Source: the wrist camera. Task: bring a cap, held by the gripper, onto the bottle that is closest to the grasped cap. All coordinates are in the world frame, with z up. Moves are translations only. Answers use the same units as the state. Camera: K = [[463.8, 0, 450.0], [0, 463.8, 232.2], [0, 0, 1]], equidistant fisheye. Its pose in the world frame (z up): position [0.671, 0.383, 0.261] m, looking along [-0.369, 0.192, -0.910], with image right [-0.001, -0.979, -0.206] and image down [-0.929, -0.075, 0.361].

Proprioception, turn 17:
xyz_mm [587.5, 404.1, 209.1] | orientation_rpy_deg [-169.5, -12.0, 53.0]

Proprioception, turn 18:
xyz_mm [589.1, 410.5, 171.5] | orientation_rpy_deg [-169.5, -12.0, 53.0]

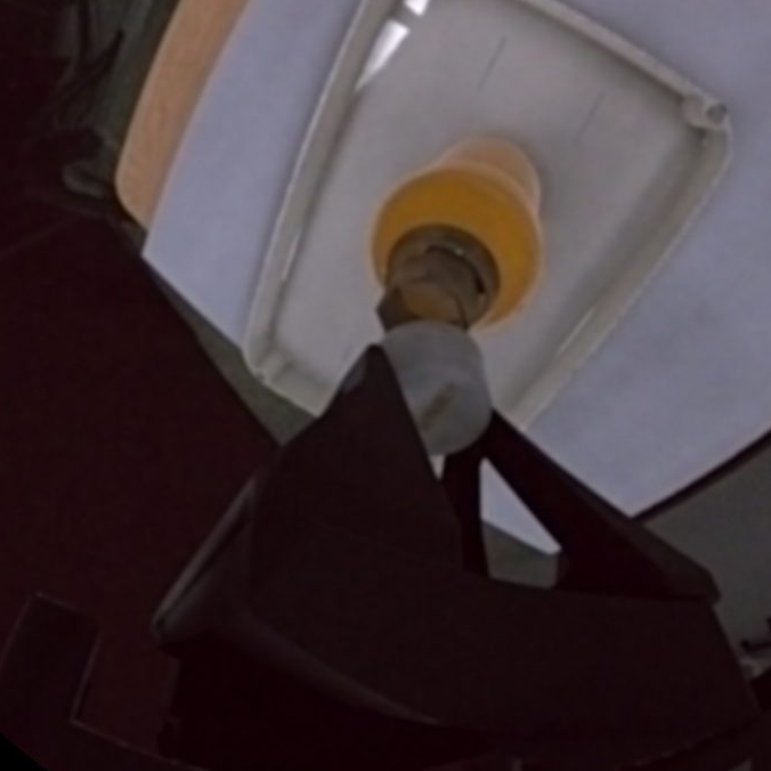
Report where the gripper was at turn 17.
[587.5, 404.1, 209.1]

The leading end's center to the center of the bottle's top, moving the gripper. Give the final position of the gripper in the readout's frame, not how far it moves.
[601.8, 412.8, 166.8]

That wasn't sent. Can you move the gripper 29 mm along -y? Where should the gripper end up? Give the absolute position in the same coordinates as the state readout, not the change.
[589.1, 381.5, 171.5]
